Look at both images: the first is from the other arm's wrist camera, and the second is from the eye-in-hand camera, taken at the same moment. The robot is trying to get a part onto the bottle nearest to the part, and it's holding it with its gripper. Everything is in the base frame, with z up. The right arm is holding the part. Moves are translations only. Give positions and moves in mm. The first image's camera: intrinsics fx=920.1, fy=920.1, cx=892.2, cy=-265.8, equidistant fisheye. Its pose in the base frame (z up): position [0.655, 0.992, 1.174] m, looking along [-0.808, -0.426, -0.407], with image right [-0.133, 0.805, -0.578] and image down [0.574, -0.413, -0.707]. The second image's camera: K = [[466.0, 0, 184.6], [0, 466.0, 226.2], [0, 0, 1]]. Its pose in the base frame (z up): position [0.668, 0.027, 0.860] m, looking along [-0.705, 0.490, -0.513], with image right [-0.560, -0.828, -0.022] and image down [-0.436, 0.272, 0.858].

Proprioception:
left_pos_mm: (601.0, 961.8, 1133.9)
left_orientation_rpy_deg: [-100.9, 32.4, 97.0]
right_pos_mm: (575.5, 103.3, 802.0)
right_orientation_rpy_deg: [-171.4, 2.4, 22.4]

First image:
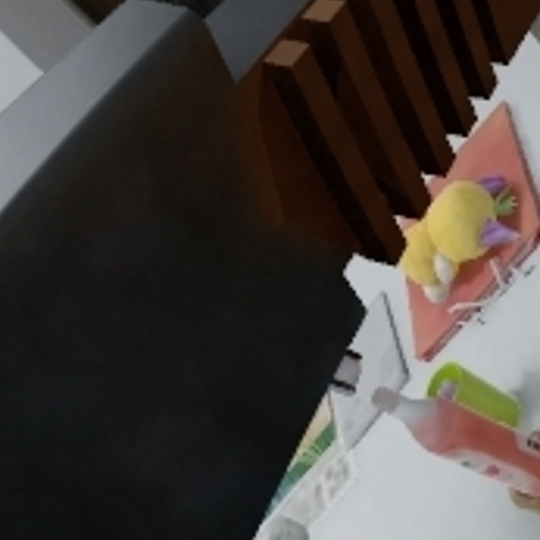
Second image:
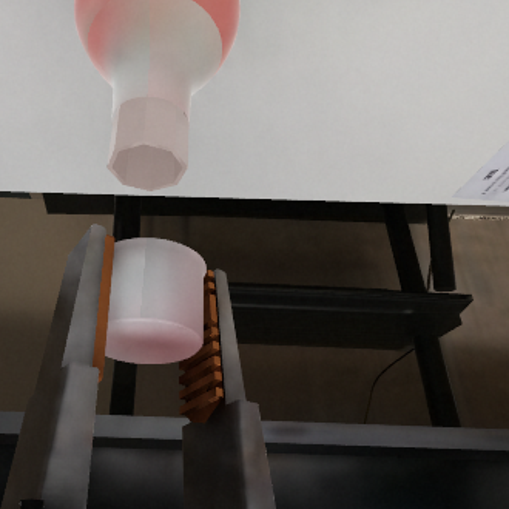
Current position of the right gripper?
(575.5, 103.3, 802.0)
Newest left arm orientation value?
[-100.9, 32.4, 97.0]
